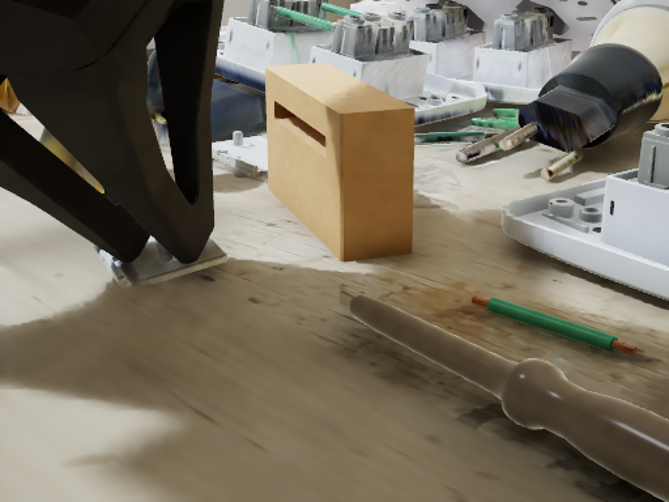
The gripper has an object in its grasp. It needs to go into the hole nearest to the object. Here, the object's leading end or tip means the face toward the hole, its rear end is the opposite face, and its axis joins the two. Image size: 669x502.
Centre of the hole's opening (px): (298, 127)
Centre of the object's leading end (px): (203, 231)
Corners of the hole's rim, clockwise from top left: (274, 100), (326, 136), (326, 158), (274, 119)
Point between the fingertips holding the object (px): (169, 246)
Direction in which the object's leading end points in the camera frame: [0.91, -0.27, 0.31]
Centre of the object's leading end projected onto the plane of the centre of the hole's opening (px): (311, 219)
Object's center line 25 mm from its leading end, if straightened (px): (105, 242)
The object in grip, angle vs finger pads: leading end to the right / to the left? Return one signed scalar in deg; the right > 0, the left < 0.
+47
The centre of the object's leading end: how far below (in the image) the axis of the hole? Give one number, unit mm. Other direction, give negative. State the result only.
+25.0
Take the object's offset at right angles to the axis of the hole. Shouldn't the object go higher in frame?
Yes
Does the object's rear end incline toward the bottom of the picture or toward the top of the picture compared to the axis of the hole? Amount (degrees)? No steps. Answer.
Down, 9 degrees
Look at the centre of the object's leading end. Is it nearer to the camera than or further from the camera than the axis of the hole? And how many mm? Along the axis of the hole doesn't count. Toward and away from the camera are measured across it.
Nearer, 3.9 mm
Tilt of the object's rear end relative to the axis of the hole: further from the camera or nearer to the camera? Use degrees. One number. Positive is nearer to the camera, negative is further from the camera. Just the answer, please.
+1
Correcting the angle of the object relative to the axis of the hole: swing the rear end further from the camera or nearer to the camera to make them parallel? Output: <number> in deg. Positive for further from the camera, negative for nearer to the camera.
+1
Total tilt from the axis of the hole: 9 degrees
